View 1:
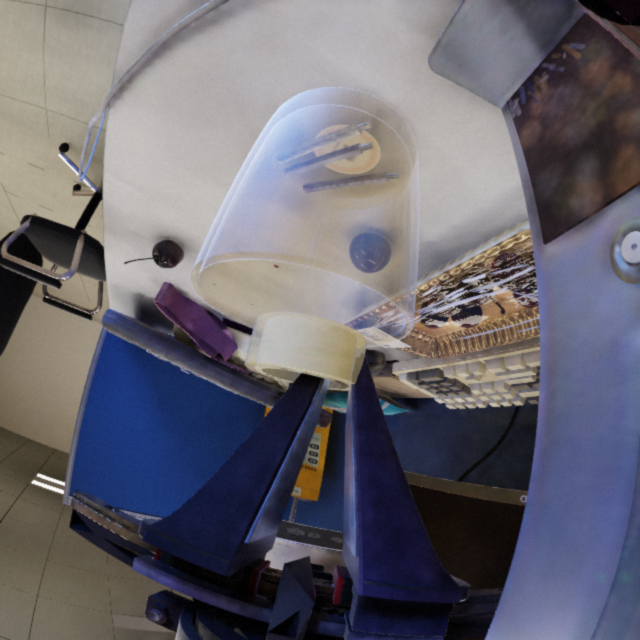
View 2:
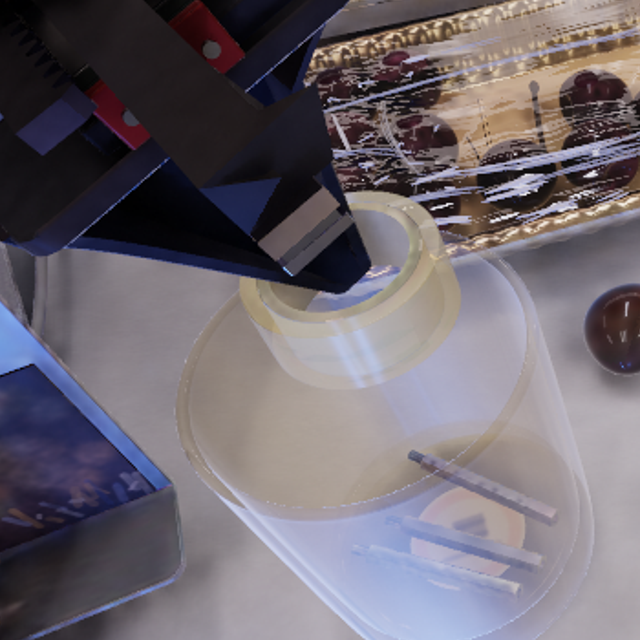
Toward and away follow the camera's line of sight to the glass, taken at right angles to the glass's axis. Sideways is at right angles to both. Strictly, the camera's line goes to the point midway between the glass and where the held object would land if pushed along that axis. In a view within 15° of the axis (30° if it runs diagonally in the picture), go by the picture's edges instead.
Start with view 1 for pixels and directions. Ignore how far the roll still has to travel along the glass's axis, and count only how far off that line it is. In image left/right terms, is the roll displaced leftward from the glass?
No
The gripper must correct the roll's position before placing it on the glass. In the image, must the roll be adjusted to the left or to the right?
To the left
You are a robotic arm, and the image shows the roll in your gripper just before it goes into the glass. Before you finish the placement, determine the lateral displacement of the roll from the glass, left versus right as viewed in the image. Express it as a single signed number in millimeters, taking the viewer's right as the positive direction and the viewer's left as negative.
+6 mm
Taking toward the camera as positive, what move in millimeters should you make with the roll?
6 mm
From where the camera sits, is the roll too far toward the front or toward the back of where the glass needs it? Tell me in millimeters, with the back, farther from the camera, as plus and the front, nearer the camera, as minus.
+6 mm
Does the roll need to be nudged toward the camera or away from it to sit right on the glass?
Toward it
